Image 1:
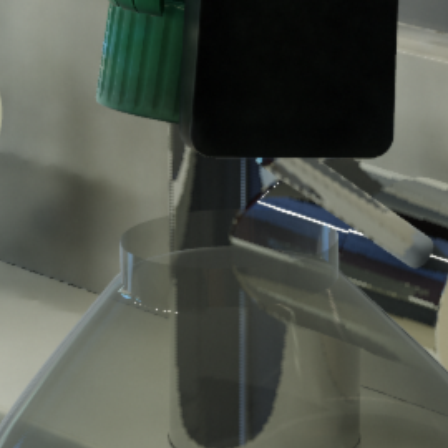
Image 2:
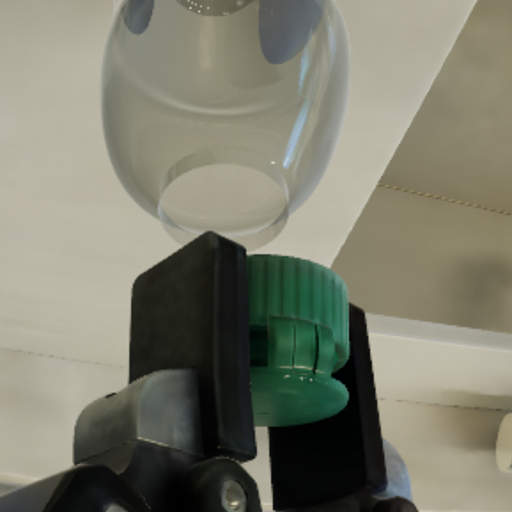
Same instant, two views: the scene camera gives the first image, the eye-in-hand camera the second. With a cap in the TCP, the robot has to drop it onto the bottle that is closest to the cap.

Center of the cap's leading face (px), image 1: (230, 118)
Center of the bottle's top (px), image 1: (230, 276)
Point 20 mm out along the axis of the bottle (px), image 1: (225, 93)
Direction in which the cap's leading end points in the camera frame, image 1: [-0.13, 0.98, 0.13]
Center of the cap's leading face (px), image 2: (264, 294)
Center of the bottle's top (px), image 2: (223, 195)
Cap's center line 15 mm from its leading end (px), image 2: (263, 373)
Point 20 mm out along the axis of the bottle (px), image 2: (224, 282)
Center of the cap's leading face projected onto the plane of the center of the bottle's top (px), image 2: (261, 235)
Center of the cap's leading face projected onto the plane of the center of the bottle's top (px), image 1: (233, 243)
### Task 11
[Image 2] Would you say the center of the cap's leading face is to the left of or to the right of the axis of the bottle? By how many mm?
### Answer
6.9 mm right
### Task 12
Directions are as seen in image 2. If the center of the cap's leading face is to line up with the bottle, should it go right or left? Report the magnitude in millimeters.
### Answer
6.9 mm left
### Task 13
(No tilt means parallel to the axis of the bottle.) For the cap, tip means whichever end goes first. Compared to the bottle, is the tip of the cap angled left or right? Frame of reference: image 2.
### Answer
Right.
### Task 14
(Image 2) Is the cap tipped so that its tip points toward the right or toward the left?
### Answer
Its tip points toward the right.
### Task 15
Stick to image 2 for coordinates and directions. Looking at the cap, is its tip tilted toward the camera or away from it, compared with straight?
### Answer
toward
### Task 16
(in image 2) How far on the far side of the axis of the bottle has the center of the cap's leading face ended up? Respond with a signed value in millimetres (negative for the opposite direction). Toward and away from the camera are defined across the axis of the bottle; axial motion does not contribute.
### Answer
+11.0
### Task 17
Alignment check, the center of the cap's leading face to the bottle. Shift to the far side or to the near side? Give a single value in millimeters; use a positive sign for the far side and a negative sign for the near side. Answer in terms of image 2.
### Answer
-11.0
